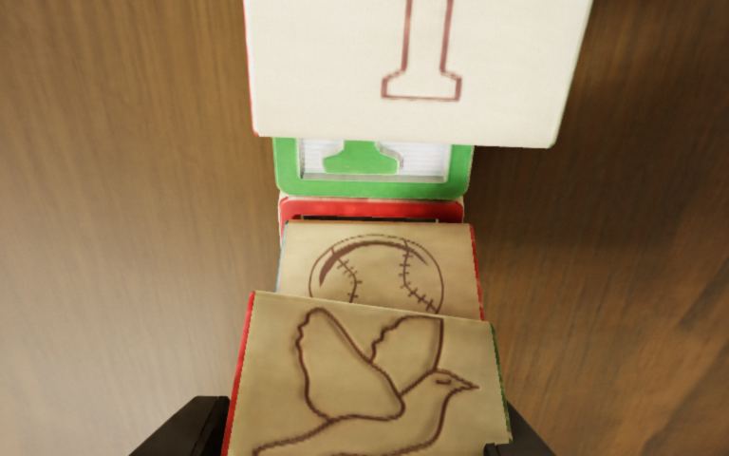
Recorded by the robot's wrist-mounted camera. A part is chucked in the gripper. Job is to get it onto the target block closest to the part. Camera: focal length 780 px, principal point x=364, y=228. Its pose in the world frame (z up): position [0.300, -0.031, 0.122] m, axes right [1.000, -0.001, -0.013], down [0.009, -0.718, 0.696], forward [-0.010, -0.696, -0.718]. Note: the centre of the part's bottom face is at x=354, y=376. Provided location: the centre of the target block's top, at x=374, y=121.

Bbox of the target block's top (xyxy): [261, 24, 494, 202]
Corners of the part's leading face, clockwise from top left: x=251, y=282, x=493, y=314, x=437, y=452, x=234, y=429
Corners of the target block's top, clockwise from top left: x=261, y=24, x=494, y=31, x=467, y=202, x=274, y=197
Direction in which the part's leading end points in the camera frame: [0.01, -0.63, 0.77]
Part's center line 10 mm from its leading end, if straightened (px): x=352, y=442
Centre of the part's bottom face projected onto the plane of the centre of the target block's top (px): x=358, y=219
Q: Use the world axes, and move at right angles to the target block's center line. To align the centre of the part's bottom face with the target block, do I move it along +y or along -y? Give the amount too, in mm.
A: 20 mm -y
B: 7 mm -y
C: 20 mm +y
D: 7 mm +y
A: C
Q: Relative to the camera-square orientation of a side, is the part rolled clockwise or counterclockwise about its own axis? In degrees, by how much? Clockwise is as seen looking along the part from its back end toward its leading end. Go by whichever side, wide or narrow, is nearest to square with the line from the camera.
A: 9° clockwise
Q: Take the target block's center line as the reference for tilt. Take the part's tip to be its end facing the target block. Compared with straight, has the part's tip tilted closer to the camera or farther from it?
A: Farther from the camera.
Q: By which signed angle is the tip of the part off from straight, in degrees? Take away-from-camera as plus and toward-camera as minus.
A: +5°
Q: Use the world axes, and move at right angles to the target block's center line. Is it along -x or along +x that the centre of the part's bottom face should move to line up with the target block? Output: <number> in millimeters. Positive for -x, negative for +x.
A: -2
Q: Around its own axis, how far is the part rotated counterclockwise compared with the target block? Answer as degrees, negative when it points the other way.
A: -9
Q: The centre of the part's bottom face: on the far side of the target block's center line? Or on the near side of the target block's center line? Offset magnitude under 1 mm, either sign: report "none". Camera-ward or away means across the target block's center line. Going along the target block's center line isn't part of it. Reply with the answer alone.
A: Far side
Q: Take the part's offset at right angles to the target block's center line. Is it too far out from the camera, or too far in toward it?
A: Too far out from the camera, 20 mm.
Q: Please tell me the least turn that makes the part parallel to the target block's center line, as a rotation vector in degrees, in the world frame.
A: [5, 0, 0]
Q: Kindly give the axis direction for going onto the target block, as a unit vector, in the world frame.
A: [0.00, 0.00, -1.00]
